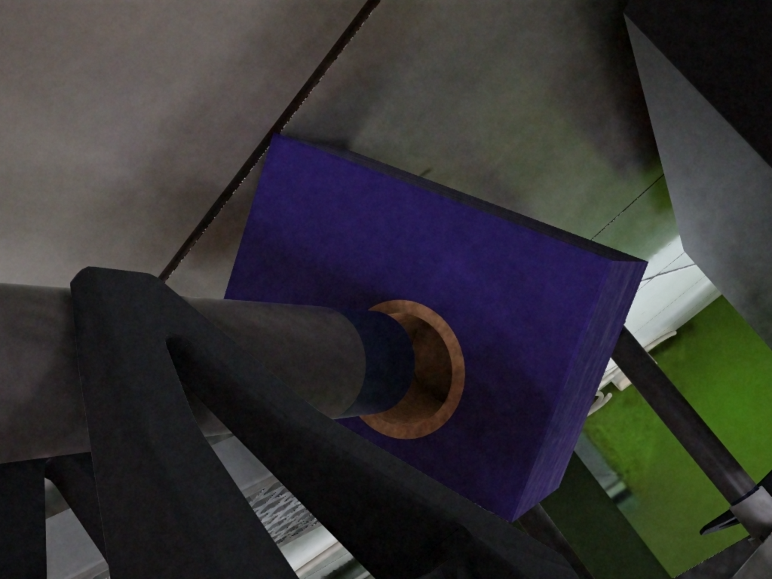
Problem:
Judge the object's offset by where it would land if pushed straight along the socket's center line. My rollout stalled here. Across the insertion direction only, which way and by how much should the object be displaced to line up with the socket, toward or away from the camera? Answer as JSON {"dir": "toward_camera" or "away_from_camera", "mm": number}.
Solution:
{"dir": "away_from_camera", "mm": 3}

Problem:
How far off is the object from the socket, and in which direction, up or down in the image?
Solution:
3 mm up

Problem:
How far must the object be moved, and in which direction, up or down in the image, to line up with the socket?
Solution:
3 mm down

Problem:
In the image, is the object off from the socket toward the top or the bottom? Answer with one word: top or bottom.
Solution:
top

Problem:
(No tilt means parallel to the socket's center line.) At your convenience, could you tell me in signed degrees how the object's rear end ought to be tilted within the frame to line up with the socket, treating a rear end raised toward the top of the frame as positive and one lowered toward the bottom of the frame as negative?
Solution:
-5°
